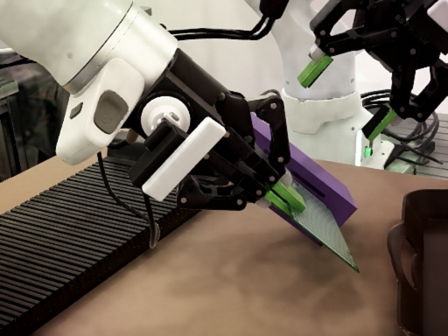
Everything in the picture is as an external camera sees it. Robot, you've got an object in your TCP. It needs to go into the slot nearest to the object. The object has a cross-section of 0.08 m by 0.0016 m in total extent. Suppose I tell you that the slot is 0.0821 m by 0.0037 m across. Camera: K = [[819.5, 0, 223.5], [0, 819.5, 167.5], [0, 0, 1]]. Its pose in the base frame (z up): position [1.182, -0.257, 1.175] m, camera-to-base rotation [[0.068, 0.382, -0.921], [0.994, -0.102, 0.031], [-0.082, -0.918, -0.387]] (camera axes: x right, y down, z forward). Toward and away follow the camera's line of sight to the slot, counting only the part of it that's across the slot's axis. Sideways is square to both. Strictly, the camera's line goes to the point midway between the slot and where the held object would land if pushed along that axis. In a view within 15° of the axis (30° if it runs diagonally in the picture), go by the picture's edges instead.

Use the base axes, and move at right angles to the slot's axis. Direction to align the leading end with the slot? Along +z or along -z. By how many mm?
+z, 2.7 mm
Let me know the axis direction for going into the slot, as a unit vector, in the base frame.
[-1.00, 0.00, 0.00]
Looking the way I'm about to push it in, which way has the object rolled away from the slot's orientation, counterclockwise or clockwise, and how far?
Clockwise, 2°.
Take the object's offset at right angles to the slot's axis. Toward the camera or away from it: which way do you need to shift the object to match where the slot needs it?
Toward
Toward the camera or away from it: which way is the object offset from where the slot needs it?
Away
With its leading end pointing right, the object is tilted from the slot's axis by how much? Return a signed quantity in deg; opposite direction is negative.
-1
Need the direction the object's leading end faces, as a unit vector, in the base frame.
[-1.00, -0.02, 0.02]
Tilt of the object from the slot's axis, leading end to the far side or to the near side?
near side
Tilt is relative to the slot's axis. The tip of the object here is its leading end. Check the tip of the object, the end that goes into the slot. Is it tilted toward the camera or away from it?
Toward the camera
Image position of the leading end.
(301, 186)
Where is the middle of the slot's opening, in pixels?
(294, 173)
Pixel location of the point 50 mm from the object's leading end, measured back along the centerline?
(310, 209)
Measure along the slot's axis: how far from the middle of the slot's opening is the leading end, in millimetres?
25.3 mm
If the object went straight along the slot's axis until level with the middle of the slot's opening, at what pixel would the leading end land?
(297, 176)
